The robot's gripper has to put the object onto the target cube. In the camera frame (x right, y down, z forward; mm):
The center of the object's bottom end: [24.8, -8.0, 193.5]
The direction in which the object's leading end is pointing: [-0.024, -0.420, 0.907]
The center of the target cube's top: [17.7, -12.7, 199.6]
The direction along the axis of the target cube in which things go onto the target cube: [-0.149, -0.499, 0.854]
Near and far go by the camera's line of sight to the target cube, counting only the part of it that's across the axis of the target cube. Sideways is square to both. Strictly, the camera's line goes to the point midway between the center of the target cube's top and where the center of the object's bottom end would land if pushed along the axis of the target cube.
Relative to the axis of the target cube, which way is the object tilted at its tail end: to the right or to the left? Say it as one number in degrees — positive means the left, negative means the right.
+4

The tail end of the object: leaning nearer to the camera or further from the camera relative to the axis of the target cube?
nearer

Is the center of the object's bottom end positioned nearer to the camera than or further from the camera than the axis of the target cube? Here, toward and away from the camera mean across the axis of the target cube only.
further

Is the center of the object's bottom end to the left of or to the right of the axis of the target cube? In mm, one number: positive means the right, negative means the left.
+4.8
